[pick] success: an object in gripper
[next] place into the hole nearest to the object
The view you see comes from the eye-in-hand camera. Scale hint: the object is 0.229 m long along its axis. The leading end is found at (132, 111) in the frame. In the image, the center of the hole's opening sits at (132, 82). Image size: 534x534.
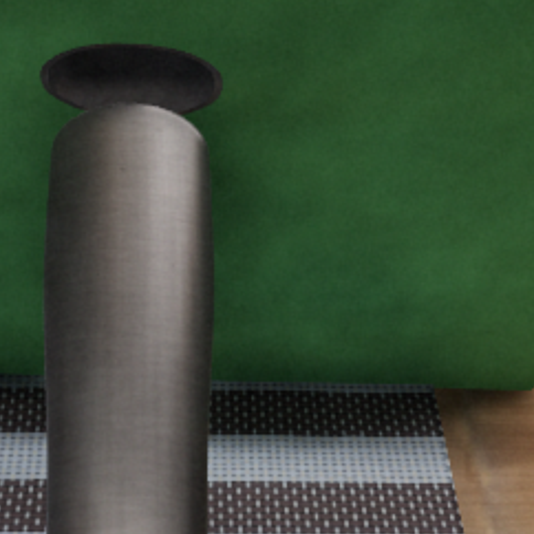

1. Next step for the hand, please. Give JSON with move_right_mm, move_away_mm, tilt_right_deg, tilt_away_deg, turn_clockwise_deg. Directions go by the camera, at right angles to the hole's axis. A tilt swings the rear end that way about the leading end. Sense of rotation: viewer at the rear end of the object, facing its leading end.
{"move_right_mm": -0.2, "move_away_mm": 0.7, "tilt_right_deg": -1, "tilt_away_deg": 1, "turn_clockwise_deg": 0}
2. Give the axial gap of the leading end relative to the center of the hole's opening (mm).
7
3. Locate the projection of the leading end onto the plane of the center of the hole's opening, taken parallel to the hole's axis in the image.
(133, 77)
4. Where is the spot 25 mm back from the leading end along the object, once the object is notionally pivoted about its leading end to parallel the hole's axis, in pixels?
(125, 252)
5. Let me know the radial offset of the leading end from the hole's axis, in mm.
1
